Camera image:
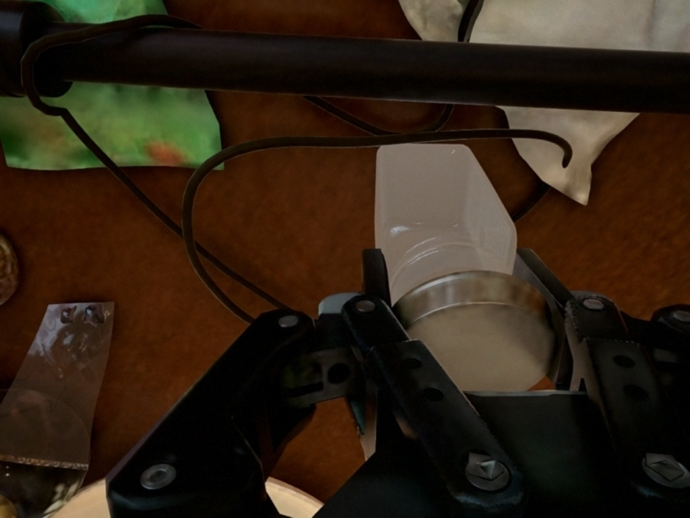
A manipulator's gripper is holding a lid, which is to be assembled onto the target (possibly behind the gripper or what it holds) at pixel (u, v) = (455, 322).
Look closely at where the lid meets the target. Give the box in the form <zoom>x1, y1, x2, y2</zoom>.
<zoom>330, 160, 610, 440</zoom>
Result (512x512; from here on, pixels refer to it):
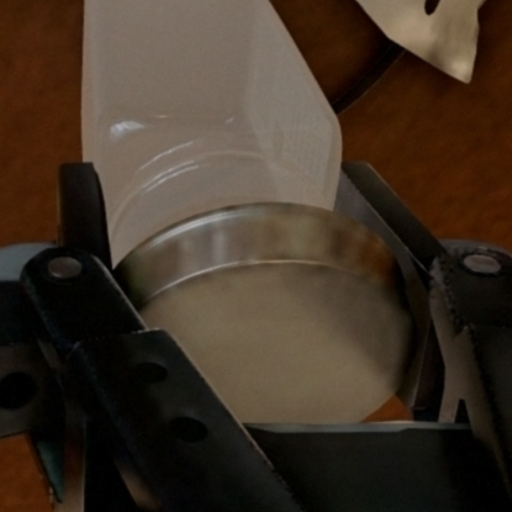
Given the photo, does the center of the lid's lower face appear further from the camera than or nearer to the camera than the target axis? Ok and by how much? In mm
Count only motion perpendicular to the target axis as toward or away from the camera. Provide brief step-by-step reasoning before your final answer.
Leading end at x=245, y=310, target at x=229, y=297
Gap along the axis ≈ 6.2 mm
Pushed straight on, it lands at x=238, y=286
Its miss has a component of 8.8 px nearer to the camera
Scale that way ≈ 5.17 px/mm
Offset = 8.8 / 5.17 = 1.7 mm
Final answer: 1.7 mm nearer
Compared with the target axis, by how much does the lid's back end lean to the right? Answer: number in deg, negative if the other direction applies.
-4
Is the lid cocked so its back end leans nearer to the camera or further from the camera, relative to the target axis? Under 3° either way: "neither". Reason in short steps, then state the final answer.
Leading end at x=245, y=310
10 mm back along its center line: x=257, y=364
If it were straight, that would be at x=259, y=354
The difference has a component of 10.6 px further from the camera
At about 5.47 px/mm, that's 10.6 / 5.47 = 1.9 mm
Its back end leans asin(1.9 / 10) = 11° that way, so its leading end points nearer to the camera
Final answer: Further
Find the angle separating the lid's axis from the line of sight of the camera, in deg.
50
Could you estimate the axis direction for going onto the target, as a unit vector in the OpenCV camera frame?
[0.01, -0.49, 0.87]
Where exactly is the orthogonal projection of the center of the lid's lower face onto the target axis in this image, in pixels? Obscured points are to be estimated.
x=237, y=322
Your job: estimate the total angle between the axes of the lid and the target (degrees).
12
